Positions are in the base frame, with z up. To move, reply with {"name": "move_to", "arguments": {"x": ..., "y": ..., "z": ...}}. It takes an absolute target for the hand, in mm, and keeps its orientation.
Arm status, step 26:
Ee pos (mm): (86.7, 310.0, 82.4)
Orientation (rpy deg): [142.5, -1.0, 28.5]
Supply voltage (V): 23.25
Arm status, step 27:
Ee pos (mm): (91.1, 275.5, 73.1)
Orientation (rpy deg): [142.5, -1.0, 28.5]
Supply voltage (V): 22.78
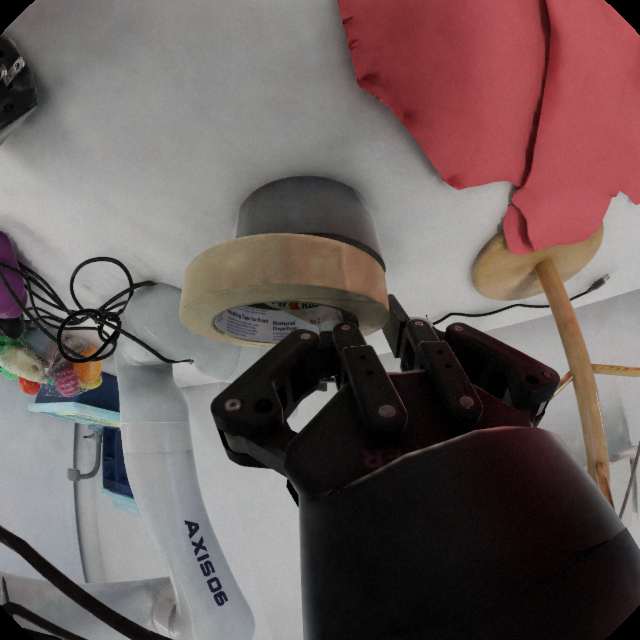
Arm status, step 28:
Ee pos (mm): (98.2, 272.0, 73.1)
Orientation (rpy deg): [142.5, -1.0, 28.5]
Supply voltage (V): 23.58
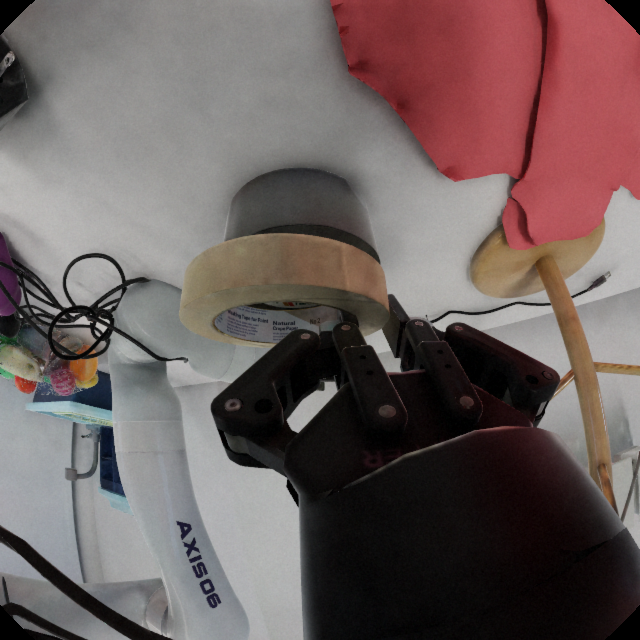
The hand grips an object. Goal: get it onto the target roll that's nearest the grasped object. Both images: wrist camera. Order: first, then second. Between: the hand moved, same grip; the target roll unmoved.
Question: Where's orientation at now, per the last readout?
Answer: [142.5, -1.0, 28.5]
